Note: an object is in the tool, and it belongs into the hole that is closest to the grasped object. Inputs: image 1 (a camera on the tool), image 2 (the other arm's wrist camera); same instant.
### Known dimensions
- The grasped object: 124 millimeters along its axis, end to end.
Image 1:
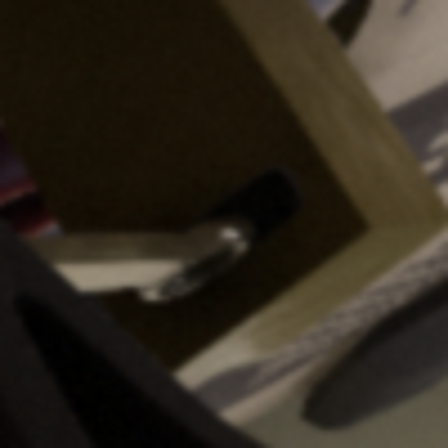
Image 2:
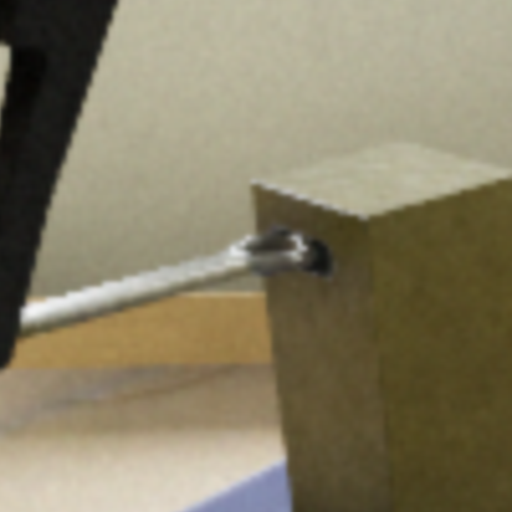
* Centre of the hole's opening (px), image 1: [233, 226]
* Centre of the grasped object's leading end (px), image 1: [223, 256]
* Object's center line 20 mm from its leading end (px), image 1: [158, 260]
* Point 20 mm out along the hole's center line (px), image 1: [167, 230]
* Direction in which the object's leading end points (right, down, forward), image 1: [0.56, 0.07, 0.83]
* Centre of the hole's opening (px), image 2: [301, 252]
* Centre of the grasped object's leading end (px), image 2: [307, 243]
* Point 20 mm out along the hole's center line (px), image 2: [222, 274]
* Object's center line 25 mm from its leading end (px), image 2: [206, 271]
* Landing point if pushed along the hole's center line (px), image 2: [309, 242]
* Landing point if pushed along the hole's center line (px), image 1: [225, 256]

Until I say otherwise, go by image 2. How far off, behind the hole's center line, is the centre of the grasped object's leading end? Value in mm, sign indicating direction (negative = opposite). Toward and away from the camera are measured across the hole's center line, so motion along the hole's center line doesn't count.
-4.3

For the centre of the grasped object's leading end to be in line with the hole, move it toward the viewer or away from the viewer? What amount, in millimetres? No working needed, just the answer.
4.3 mm away

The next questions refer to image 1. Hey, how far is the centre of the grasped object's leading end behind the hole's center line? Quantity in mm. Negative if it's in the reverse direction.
1.7

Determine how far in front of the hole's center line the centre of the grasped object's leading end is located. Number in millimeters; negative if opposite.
-1.7
